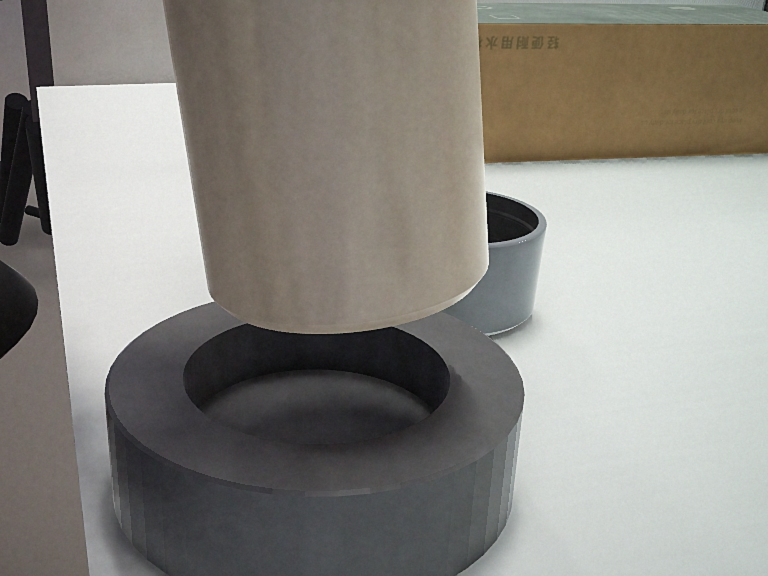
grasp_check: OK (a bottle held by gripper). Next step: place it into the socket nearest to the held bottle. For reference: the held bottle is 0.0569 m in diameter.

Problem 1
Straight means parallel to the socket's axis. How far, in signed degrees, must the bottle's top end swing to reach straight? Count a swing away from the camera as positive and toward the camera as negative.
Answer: -3°
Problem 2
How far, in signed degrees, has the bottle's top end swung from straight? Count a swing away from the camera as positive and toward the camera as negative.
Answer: +3°
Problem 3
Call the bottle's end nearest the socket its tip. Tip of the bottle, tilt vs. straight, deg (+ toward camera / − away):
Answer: 3°
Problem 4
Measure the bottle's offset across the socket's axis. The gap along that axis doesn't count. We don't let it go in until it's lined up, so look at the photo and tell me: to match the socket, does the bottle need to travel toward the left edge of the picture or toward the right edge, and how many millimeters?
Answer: Toward the left edge, 6.2 mm
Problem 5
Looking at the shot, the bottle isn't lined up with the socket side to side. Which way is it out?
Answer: Right
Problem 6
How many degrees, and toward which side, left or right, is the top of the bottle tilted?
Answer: 7 degrees, left
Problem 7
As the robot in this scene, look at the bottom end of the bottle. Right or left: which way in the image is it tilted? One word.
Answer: right
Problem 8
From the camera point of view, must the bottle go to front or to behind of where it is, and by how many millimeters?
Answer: To behind, 4.7 mm
